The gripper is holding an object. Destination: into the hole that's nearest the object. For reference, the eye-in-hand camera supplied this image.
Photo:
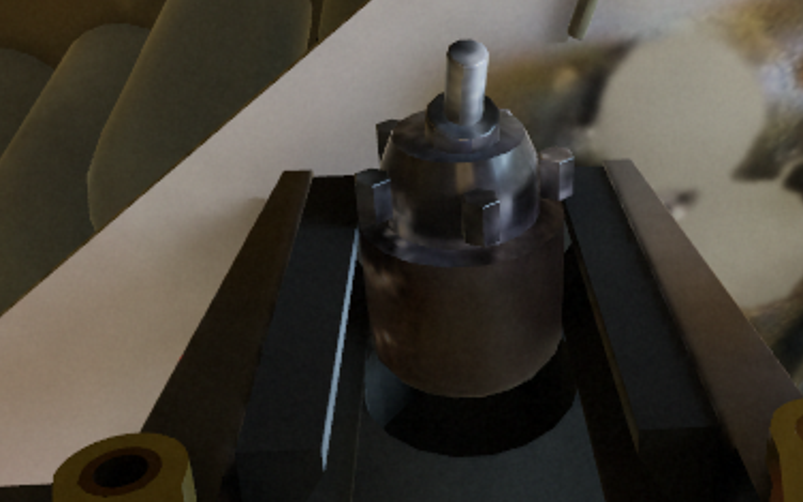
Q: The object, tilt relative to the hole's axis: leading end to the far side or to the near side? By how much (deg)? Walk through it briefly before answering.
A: Leading end at (467, 342)
30 mm back along its center line: (459, 167)
If it were straight, that would be at (458, 176)
The difference has a component of 9.0 px to the far side
At about 3.92 px/mm, that's 9.0 / 3.92 = 2.3 mm
Its rear end leans asin(2.3 / 30) = 4° that way, so its leading end points to the near side
Answer: Near side, 4 deg
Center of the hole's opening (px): (470, 374)
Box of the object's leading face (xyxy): [376, 291, 557, 402]
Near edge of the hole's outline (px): (474, 457)
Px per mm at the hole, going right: 6.4
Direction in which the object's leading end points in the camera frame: [0.01, 0.83, 0.55]
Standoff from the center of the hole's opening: 6.8 mm
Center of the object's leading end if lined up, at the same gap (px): (468, 342)
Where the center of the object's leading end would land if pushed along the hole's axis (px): (468, 374)
